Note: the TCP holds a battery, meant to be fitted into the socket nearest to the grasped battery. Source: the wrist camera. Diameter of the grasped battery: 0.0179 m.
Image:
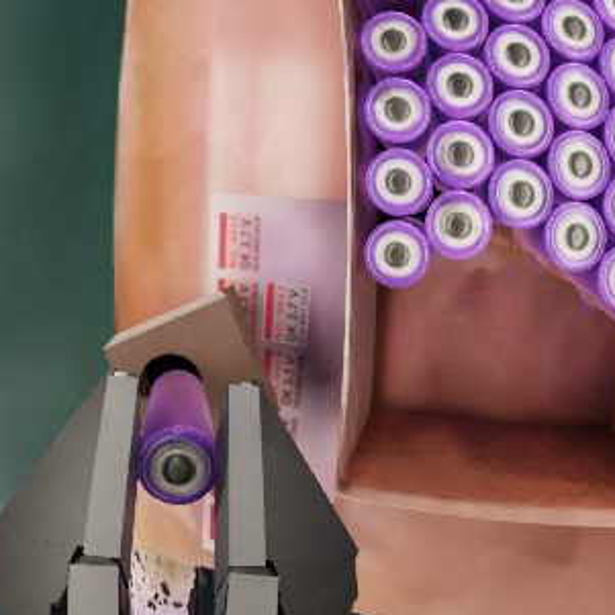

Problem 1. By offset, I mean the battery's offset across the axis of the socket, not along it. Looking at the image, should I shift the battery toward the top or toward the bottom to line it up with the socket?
Shift it toward the top of the image.
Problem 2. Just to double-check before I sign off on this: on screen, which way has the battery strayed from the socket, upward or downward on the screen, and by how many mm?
Downward, 2.2 mm
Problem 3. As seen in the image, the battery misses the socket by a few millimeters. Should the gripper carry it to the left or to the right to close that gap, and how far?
To the left, 2.6 mm
